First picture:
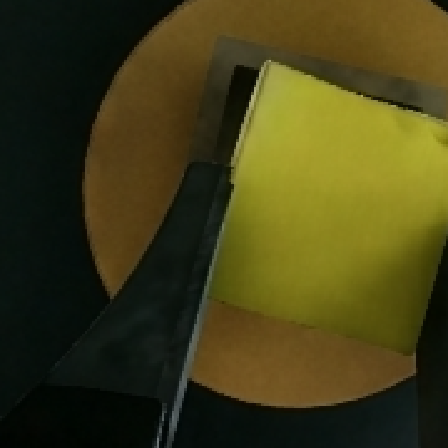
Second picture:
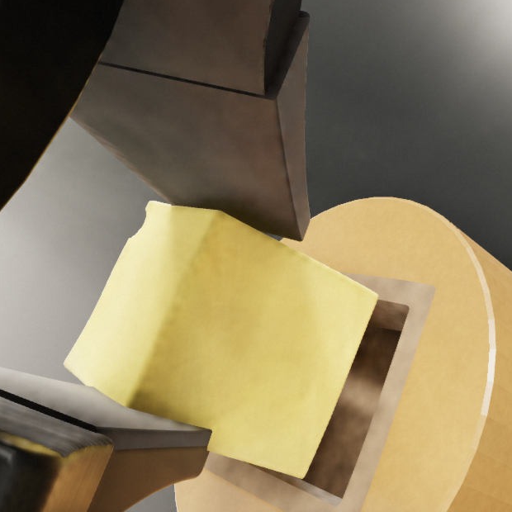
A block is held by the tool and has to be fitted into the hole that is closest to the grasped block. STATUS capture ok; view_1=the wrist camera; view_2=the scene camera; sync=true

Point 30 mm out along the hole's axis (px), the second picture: (186, 323)
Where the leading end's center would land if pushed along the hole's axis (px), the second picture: (310, 370)
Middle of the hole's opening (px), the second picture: (309, 381)
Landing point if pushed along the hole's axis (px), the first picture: (320, 181)
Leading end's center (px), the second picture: (295, 363)
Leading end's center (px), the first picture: (322, 186)
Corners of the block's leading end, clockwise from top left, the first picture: (261, 66), (438, 119), (385, 309), (201, 256)
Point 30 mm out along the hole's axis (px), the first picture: (320, 228)
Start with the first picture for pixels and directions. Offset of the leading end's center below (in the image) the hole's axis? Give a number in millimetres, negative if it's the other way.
-0.6
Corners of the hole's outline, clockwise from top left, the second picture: (286, 285), (413, 304), (340, 508), (218, 450)
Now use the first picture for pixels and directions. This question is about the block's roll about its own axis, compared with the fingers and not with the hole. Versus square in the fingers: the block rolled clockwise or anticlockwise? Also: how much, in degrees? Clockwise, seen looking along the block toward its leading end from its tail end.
Clockwise, 6 degrees
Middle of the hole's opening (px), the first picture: (309, 184)
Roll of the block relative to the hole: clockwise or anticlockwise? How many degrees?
Clockwise, 5 degrees
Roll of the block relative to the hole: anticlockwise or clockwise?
Clockwise
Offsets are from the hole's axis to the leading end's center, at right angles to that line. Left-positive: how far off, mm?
-2.1 mm
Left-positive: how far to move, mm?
2.1 mm
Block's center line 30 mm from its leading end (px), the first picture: (336, 208)
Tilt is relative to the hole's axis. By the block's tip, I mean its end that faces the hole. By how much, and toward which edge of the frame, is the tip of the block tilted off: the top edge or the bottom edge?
6° toward the bottom edge
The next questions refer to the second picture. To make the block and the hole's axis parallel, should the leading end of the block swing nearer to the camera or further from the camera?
Further
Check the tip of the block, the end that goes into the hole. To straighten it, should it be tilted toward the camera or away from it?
Away from it
